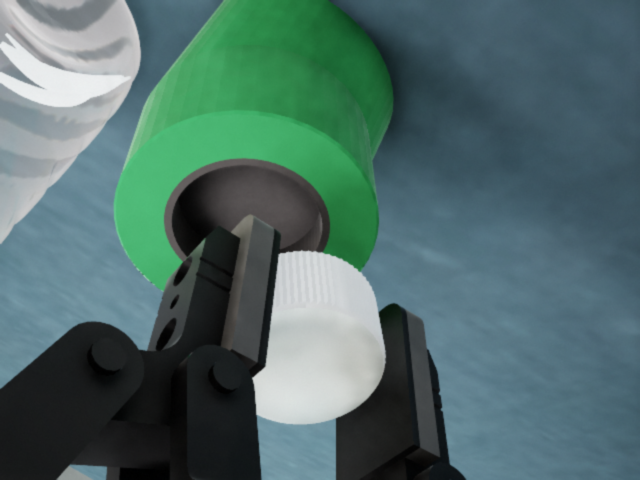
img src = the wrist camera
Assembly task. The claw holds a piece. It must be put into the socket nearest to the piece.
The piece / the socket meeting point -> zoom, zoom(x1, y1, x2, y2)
zoom(90, 90, 480, 480)
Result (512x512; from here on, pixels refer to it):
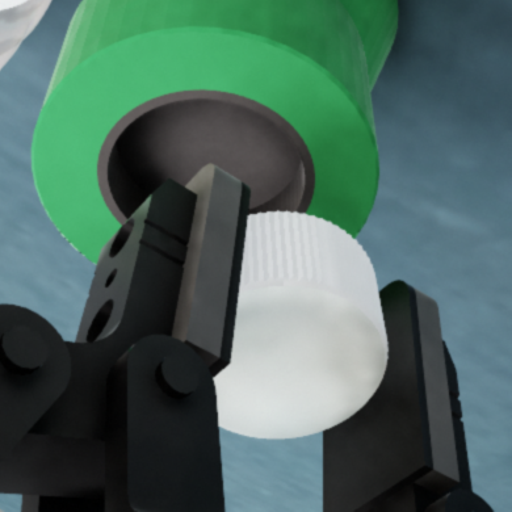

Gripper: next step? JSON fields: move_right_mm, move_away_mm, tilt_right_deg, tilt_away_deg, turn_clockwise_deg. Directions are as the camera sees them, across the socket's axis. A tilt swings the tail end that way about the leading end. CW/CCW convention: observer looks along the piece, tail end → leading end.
{"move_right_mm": -12.7, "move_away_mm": -5.0, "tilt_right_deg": -3, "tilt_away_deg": 6, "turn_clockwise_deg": 0}

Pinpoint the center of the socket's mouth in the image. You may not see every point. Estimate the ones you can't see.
(206, 180)

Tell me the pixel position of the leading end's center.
(276, 292)

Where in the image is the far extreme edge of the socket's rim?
(205, 252)

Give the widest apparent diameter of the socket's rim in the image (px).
198

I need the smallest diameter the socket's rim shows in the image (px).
153

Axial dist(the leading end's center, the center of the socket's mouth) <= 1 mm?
No

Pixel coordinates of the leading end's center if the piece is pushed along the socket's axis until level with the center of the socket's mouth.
(276, 205)
